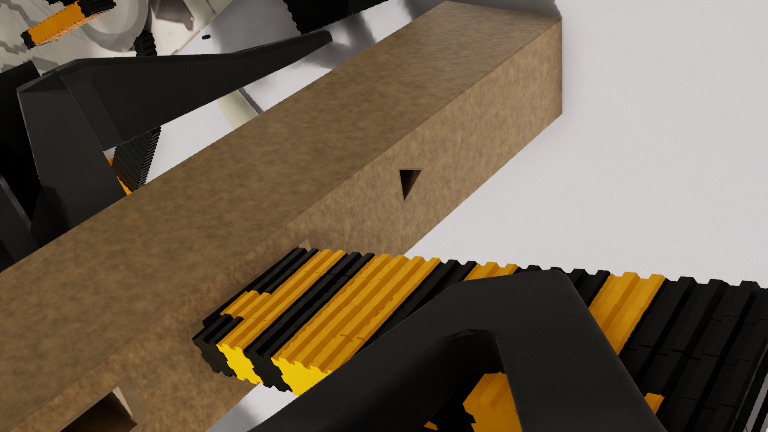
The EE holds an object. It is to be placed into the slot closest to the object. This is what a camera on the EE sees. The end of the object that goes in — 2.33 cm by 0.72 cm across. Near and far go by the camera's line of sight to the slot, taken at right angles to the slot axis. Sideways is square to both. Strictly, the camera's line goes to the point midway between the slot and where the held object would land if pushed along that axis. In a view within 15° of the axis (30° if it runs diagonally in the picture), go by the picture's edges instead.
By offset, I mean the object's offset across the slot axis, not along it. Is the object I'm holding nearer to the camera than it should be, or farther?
It's nearer than it should be.

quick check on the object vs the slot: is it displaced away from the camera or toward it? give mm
toward the camera, 8.6 mm

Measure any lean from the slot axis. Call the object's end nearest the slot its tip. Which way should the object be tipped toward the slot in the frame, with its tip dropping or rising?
rising

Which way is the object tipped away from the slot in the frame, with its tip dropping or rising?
dropping

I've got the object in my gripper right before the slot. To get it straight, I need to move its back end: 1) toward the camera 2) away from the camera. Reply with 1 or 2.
2

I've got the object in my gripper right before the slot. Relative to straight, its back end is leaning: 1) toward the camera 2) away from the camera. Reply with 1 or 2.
1

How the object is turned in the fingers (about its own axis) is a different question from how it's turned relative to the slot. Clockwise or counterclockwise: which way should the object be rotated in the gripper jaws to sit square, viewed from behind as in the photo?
Clockwise

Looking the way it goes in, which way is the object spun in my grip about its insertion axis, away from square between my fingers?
Counterclockwise

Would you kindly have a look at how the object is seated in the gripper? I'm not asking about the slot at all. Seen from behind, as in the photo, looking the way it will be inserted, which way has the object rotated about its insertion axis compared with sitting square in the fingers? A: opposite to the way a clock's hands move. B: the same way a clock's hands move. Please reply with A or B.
A

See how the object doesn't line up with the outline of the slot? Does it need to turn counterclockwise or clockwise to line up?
clockwise
